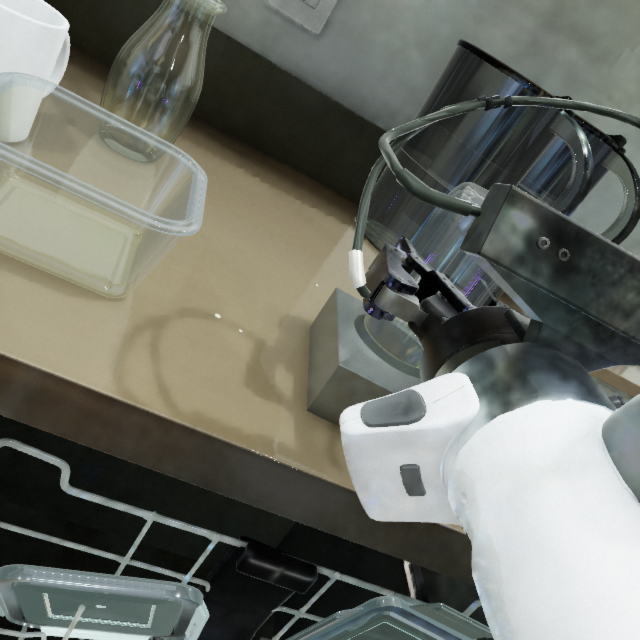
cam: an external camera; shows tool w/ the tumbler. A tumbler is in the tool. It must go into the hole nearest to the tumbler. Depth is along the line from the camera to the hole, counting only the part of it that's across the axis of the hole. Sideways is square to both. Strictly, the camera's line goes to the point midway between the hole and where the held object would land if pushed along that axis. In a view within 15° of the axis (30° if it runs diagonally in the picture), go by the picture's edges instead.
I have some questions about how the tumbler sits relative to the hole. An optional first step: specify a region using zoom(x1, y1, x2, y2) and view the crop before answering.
zoom(290, 240, 520, 470)
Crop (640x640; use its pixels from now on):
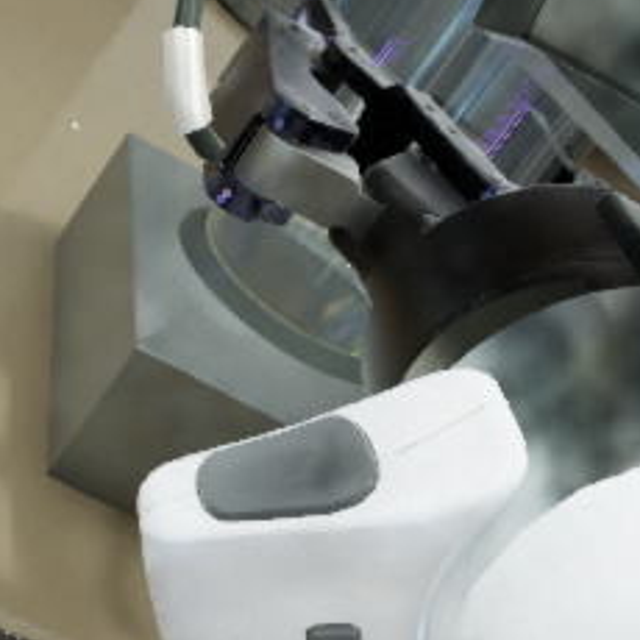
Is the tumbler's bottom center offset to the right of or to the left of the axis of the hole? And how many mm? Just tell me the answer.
right, 1 mm
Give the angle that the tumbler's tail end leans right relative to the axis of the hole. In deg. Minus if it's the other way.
0
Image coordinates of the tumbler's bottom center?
x=302, y=282
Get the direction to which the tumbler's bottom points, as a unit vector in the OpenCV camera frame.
[-0.50, 0.76, 0.41]
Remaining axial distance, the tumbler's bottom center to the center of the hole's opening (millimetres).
2 mm
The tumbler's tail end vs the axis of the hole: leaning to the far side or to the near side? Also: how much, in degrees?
near side, 1°
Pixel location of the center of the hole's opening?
x=291, y=293
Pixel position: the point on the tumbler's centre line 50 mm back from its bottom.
x=406, y=139
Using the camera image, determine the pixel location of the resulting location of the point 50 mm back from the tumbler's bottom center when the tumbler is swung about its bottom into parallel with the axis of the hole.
x=408, y=140
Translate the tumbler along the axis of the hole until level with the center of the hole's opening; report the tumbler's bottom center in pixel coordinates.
x=297, y=288
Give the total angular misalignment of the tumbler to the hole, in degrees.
1°
